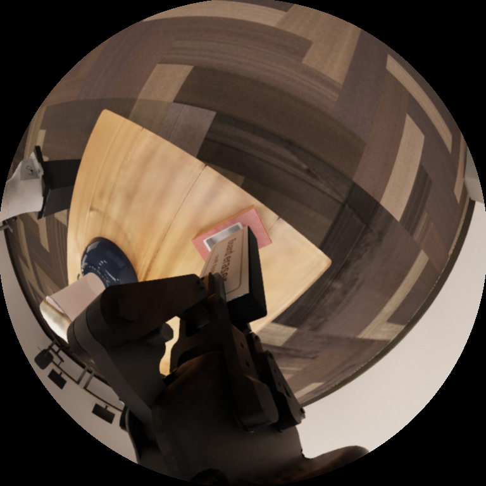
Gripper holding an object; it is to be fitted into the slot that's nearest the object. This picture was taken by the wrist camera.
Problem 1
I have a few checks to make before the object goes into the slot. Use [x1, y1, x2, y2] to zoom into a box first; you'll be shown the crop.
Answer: [160, 200, 290, 330]
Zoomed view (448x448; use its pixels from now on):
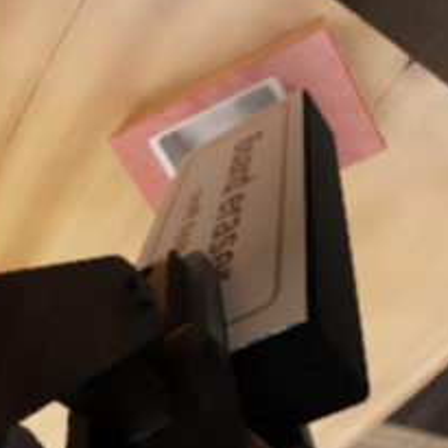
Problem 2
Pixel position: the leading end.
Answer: (257, 145)
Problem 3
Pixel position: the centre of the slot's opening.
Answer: (224, 135)
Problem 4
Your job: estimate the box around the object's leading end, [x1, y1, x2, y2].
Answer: [181, 85, 335, 200]
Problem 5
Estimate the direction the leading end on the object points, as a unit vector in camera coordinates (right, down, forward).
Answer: [0.02, -0.38, 0.92]
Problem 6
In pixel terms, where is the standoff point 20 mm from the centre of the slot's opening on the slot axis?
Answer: (218, 152)
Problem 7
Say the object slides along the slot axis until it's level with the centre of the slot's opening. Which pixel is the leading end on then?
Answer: (262, 120)
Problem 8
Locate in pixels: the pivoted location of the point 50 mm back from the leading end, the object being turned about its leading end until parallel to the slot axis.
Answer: (246, 203)
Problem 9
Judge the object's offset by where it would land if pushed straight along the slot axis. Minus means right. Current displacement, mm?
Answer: -14 mm
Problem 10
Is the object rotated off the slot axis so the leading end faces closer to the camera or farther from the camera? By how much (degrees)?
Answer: Closer, 1 degree
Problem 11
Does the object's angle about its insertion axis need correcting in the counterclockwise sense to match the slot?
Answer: No.
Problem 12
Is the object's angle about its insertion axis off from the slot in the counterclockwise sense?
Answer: Yes.
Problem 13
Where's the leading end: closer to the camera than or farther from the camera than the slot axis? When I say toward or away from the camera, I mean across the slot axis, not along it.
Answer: Closer
